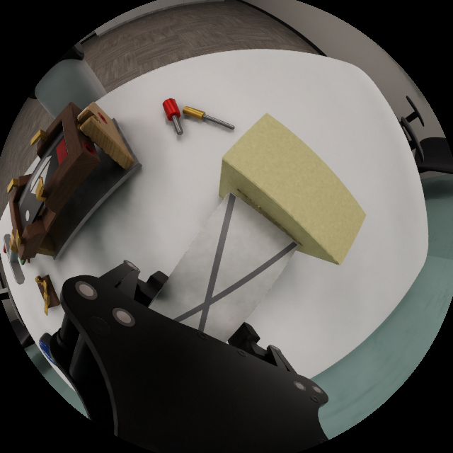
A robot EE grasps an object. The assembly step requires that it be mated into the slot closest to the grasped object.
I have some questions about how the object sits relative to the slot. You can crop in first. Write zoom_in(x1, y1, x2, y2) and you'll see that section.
zoom_in(90, 130, 300, 340)
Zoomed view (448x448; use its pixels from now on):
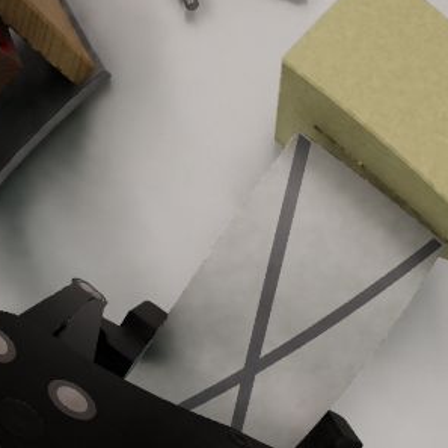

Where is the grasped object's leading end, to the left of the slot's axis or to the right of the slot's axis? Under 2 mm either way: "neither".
Left

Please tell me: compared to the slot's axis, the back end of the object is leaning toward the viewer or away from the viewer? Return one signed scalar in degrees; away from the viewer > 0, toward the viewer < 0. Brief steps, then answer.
Leading end at (377, 189)
50 mm back along its center line: (275, 335)
If it were straight, that would be at (267, 326)
The difference has a component of 2.3 px toward the viewer
At about 0.99 px/mm, that's 2.3 / 0.99 = 2.3 mm
Its back end leans asin(2.3 / 50) = 3° that way, so its leading end points away from the viewer
=> -3

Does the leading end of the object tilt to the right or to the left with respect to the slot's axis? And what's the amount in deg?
Left, 4 deg
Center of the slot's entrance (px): (390, 190)
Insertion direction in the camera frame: [0.63, -0.78, 0.03]
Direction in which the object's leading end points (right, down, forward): [0.58, -0.81, 0.08]
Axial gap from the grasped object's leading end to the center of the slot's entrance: 2.2 mm
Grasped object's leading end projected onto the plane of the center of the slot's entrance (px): (381, 183)
